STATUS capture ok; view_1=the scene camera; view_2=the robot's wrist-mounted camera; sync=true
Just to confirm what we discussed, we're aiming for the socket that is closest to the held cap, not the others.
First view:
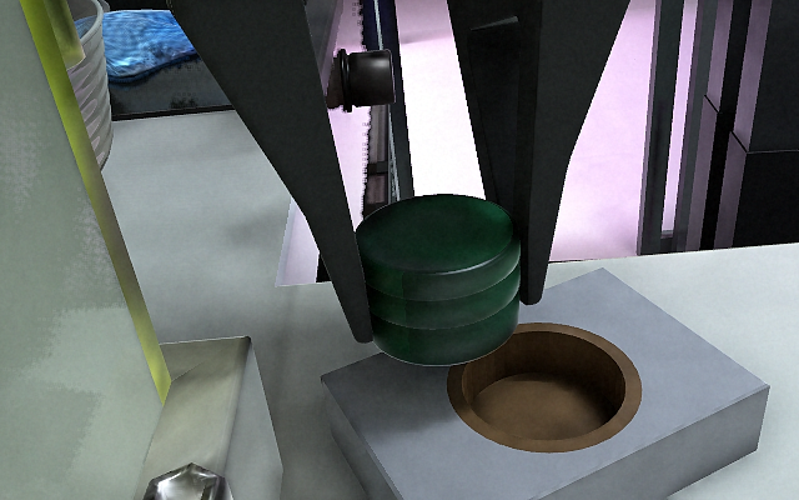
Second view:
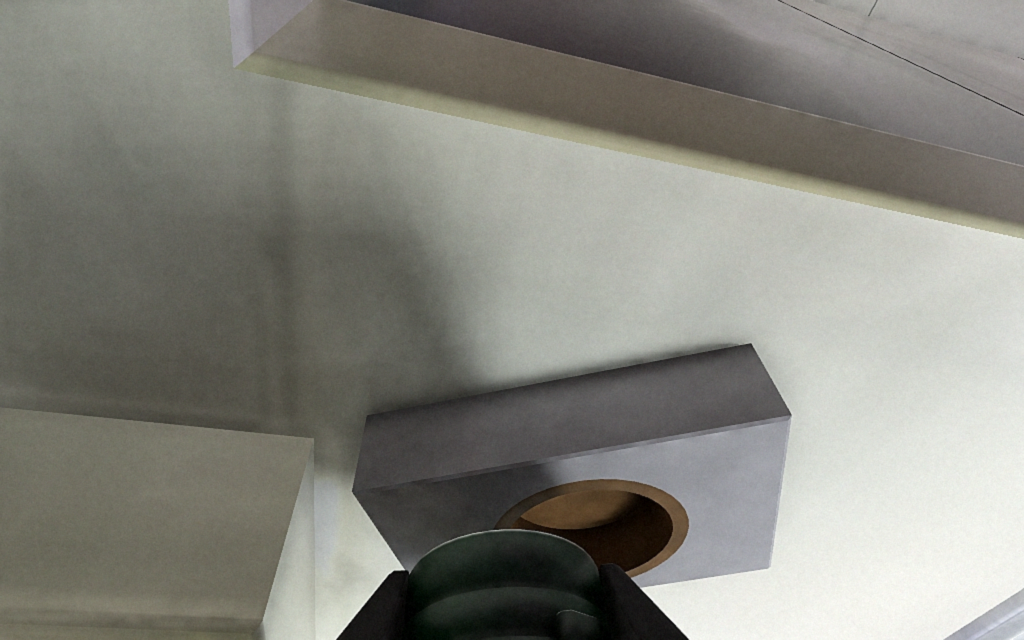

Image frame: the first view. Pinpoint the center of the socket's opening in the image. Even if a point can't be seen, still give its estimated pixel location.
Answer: (542, 381)
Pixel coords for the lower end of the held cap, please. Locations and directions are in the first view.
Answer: (441, 317)
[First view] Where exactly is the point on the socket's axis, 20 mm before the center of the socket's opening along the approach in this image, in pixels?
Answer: (542, 308)
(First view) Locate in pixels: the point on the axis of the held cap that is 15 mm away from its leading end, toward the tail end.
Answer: (436, 260)
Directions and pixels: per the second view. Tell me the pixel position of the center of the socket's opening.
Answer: (589, 538)
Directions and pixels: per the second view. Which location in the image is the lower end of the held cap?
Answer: (503, 580)
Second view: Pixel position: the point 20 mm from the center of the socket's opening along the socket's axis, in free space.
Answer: (605, 637)
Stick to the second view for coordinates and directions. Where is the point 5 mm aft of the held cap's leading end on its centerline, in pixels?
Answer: (504, 608)
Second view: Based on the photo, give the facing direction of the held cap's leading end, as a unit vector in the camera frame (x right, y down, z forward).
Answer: [-0.05, -0.62, 0.78]
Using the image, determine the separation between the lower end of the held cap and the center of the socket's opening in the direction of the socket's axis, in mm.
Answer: 14
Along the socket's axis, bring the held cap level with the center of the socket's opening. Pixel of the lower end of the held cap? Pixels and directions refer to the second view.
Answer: (500, 510)
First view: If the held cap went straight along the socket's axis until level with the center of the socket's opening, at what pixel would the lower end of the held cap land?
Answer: (445, 366)
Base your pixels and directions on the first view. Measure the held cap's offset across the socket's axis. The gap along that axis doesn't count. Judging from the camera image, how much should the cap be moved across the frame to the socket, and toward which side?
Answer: 22 mm toward the right
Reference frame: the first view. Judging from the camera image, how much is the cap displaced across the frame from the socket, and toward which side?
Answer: 22 mm toward the left
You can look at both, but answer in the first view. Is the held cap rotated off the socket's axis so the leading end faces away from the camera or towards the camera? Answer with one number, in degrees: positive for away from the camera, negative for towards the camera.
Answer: -0.5
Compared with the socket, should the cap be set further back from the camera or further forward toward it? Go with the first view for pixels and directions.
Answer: Further forward
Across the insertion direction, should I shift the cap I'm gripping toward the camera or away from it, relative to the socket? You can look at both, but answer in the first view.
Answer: I should shift it toward the camera.
